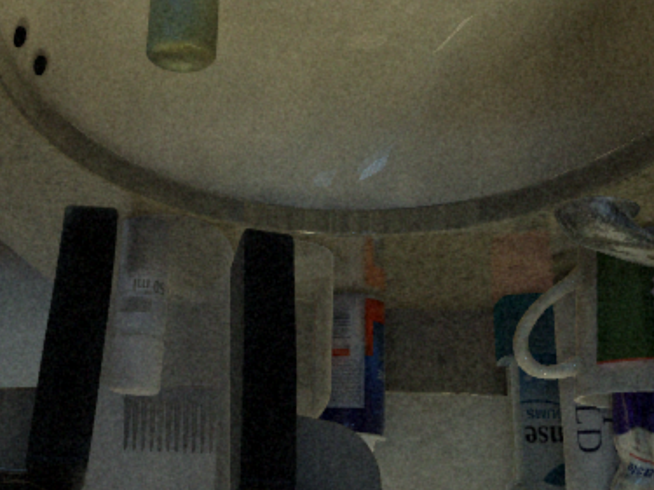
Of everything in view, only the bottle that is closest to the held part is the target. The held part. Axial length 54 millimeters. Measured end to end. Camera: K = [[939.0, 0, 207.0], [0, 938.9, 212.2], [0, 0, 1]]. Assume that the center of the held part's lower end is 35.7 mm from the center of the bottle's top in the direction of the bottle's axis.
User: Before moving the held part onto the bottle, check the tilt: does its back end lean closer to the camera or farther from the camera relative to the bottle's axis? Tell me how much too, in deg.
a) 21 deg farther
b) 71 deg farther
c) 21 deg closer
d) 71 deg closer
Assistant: c
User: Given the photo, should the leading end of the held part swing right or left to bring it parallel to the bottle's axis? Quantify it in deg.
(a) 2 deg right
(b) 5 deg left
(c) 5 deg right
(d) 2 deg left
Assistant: a
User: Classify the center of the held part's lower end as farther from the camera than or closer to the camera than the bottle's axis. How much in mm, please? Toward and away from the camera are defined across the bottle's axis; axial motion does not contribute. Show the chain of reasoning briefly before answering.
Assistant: Leading end at (164, 256), bottle at (180, 59)
Gap along the axis ≈ 35.7 mm
Pushed straight on, it lands at (180, 52)
Its miss has a component of 7.4 px closer to the camera
Scale that way ≈ 2.78 px/mm
Offset = 7.4 / 2.78 = 2.7 mm
=> closer, 2.7 mm
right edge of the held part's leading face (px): (232, 259)
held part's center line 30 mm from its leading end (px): (158, 432)
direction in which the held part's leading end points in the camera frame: [0.00, -0.77, 0.64]
